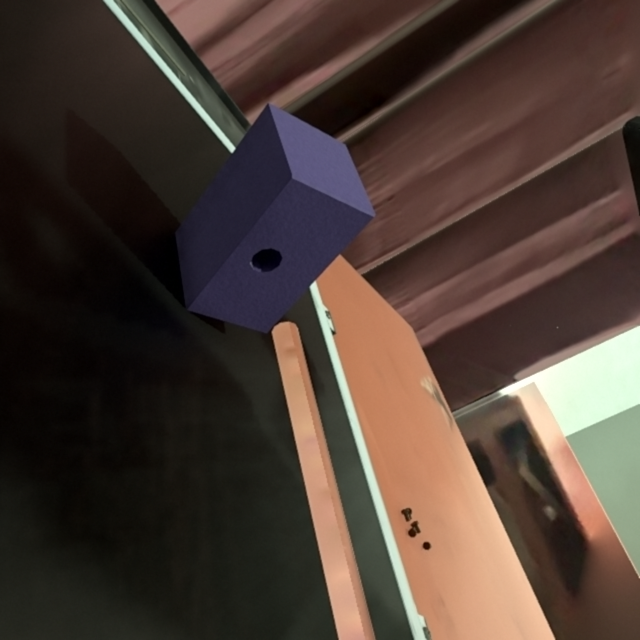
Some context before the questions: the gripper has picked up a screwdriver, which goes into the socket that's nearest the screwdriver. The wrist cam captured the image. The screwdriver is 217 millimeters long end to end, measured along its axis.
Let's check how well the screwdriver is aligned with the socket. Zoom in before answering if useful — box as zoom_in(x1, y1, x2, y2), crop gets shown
zoom_in(160, 210, 390, 440)
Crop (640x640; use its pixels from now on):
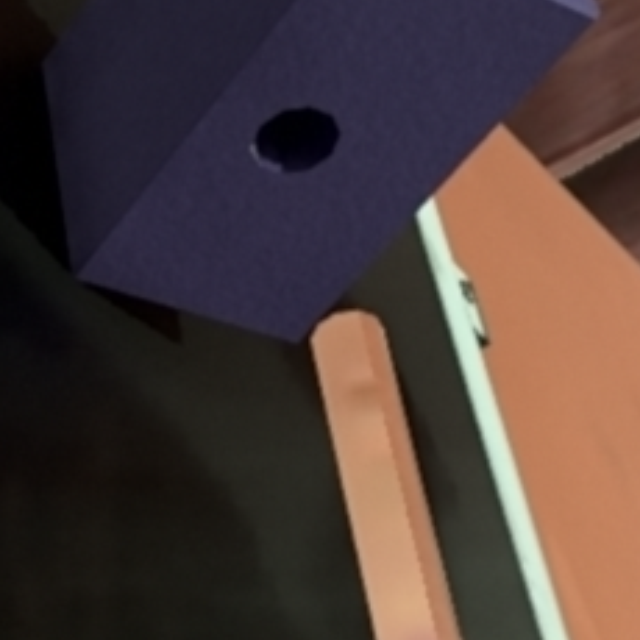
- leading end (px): (346, 333)
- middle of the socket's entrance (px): (296, 140)
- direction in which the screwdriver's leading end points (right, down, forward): [-0.23, -0.73, 0.64]
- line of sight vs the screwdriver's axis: 50.1°
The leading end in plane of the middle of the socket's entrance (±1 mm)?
no
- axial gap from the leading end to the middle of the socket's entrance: 19.3 mm
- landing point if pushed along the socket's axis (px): (304, 171)
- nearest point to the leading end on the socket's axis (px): (338, 304)
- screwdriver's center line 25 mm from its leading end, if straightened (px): (412, 586)
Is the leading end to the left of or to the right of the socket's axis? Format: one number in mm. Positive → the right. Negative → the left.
0.0
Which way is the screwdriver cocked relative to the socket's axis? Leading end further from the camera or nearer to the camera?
further
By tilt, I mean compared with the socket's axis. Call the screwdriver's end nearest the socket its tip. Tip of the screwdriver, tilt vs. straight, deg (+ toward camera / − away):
-1.5°
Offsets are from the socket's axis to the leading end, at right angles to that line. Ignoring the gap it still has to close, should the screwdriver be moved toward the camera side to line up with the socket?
Yes
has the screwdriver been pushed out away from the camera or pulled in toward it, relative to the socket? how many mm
pushed out away from the camera, 4.1 mm
